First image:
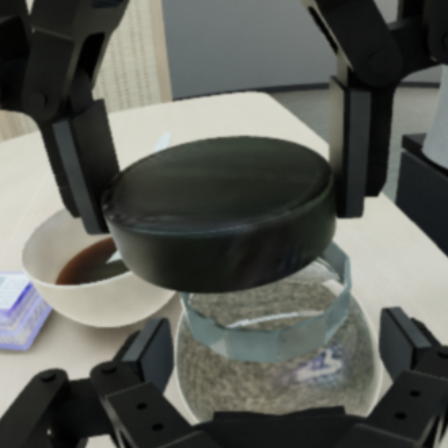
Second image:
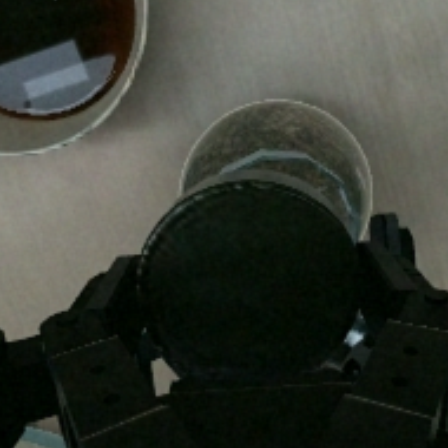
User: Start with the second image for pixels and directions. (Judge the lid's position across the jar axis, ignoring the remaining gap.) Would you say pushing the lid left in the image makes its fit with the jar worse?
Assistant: Yes
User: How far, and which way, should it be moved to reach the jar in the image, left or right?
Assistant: 10.7 mm right
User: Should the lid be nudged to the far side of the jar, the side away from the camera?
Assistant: No
